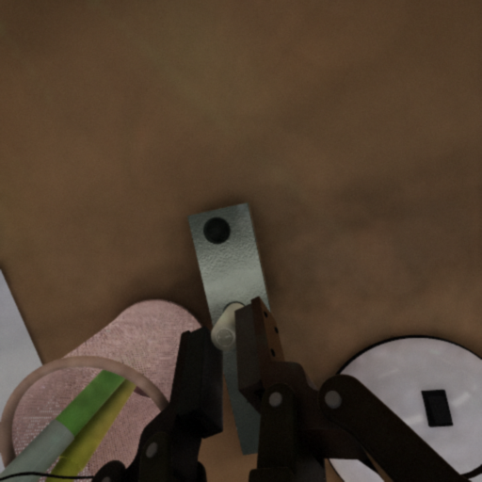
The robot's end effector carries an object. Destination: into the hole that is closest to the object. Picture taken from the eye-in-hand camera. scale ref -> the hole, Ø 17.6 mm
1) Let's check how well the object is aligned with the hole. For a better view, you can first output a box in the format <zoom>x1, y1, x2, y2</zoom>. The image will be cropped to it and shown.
<zoom>170, 260, 270, 360</zoom>
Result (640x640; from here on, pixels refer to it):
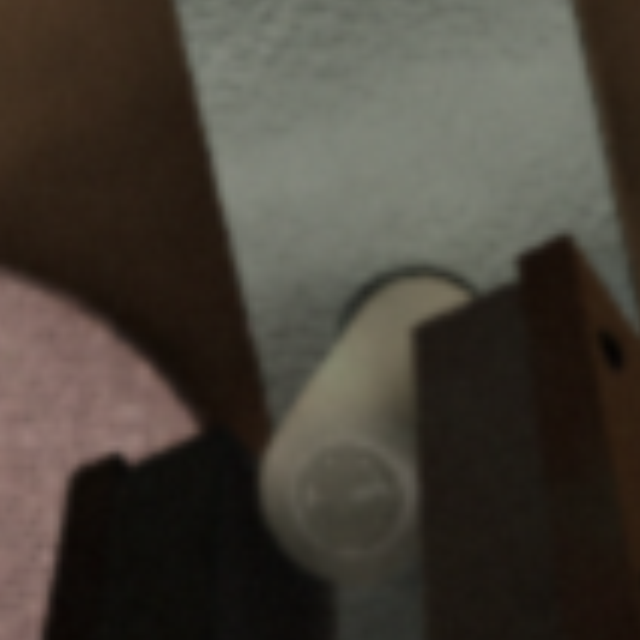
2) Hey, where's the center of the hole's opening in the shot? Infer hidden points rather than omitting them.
(417, 348)
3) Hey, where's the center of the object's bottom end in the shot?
(424, 351)
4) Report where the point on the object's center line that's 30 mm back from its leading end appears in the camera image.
(368, 457)
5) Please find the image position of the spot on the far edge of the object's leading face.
(409, 424)
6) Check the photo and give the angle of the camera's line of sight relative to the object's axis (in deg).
19 degrees
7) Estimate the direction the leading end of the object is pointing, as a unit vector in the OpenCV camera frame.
[0.14, -0.04, 0.99]
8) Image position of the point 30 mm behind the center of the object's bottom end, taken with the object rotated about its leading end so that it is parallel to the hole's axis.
(399, 479)
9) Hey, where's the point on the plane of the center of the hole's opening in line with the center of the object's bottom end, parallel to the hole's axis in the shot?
(430, 321)
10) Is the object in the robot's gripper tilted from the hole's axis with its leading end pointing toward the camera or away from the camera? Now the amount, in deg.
away, 2 degrees
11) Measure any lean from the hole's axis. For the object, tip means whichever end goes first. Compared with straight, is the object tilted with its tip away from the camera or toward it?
It's tilted with its tip away from the camera.
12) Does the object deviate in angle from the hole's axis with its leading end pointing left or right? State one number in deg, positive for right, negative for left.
5
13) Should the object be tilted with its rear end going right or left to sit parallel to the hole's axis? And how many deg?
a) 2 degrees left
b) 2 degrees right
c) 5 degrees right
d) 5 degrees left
c
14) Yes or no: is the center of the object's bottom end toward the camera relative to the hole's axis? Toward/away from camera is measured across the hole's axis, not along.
yes
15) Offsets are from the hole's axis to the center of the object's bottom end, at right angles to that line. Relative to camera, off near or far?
Near
